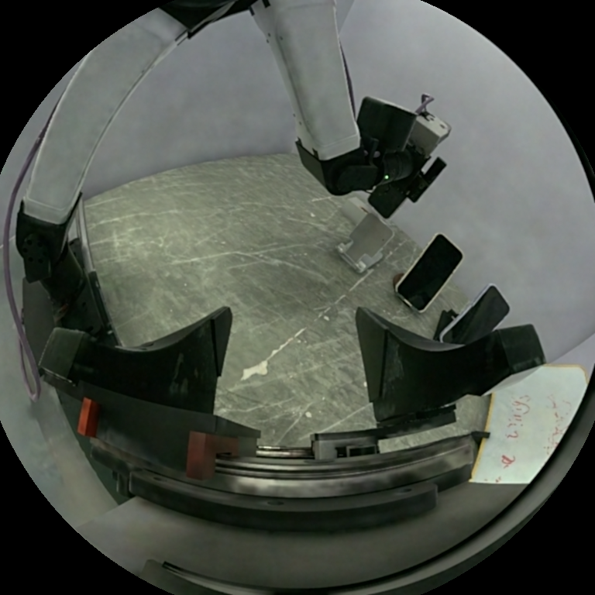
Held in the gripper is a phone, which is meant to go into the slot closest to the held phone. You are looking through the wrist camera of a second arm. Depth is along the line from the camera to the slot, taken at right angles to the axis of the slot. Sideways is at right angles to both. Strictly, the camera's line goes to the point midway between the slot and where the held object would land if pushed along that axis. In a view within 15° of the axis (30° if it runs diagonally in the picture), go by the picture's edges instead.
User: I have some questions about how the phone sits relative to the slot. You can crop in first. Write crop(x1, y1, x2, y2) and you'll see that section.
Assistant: crop(320, 170, 420, 270)
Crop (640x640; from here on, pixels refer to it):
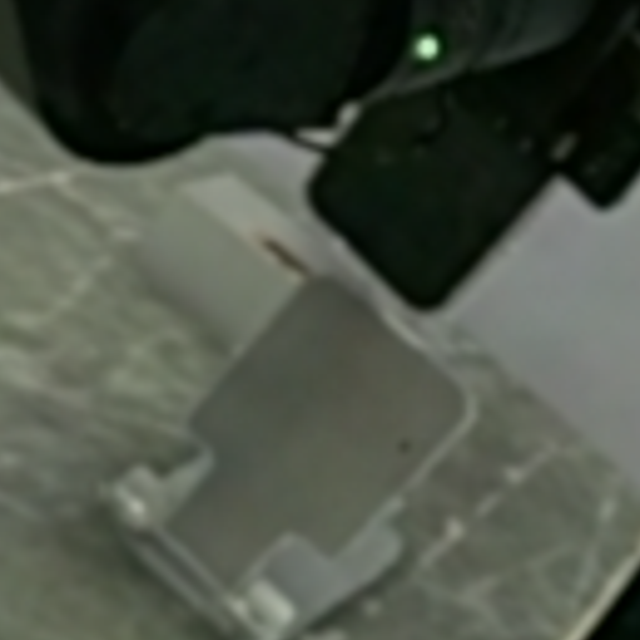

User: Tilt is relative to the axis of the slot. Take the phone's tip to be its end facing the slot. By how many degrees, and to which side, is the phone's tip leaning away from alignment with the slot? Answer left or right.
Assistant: 5 degrees, left

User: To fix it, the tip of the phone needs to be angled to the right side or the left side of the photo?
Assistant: It needs to be angled to the right side.

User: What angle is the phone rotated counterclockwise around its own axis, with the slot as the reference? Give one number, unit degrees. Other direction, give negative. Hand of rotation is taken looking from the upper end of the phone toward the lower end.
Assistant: -1

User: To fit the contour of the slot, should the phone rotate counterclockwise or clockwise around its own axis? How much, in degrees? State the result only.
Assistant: counterclockwise, 1 degree

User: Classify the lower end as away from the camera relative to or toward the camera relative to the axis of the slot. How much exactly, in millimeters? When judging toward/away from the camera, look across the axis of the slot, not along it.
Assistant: Unclear from this view: probably between 14.0 mm toward and 6.0 mm away. A closer look or another angle would help.

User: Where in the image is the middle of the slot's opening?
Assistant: [341, 303]

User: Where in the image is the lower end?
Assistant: [358, 265]

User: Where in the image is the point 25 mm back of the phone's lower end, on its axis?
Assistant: [397, 218]

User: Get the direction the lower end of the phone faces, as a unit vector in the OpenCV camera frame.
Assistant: [-0.37, 0.48, 0.80]

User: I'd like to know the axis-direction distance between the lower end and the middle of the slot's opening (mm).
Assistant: 15.9 mm

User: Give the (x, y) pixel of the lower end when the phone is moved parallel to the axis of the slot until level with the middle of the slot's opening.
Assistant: [337, 297]

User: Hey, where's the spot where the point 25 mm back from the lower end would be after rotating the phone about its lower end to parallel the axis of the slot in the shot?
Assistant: [392, 214]
